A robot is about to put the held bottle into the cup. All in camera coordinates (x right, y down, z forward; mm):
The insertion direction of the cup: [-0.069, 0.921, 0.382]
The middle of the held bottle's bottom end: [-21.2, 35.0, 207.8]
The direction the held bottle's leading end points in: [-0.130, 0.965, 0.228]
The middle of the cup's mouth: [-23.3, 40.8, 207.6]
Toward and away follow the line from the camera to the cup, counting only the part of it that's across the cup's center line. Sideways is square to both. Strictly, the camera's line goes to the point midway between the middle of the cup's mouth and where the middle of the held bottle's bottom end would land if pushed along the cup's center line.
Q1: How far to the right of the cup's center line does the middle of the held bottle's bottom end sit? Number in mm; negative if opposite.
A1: +1.9

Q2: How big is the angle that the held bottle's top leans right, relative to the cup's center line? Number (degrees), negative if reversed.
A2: +4.3

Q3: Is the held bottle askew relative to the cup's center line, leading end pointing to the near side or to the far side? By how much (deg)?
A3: Near side, 8.9°
